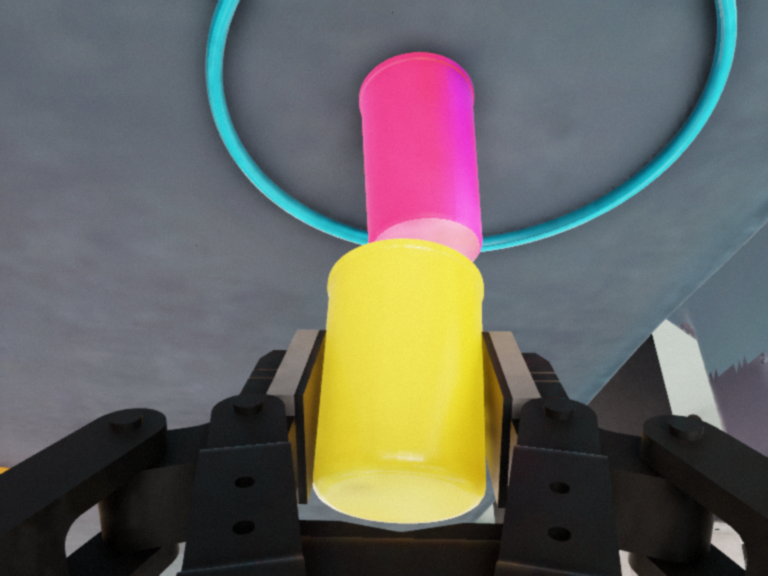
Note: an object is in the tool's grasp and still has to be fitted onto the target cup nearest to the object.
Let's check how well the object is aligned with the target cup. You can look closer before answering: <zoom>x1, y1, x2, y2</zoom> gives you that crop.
<zoom>150, 140, 560, 550</zoom>
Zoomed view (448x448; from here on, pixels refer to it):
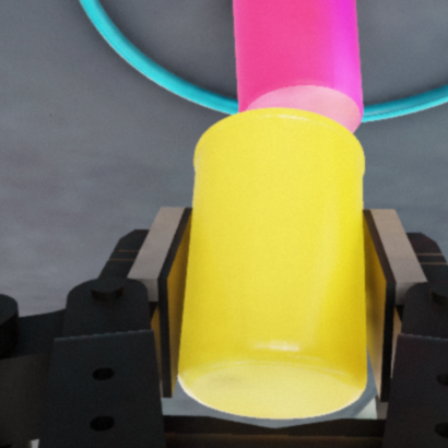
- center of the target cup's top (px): (301, 123)

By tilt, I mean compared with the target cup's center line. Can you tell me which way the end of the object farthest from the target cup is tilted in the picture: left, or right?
Left

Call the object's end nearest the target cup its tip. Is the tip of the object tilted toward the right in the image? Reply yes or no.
yes
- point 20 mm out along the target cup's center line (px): (306, 201)

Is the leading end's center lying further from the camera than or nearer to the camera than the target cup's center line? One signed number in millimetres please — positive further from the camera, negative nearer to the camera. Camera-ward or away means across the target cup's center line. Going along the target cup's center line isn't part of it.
-0.4
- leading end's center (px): (279, 161)
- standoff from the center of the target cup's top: 10.0 mm
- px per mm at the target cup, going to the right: 4.4
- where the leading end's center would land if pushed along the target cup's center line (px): (277, 124)

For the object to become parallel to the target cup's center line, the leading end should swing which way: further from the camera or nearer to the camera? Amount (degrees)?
nearer, 5 degrees

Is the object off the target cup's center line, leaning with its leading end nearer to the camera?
no
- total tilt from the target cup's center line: 6 degrees
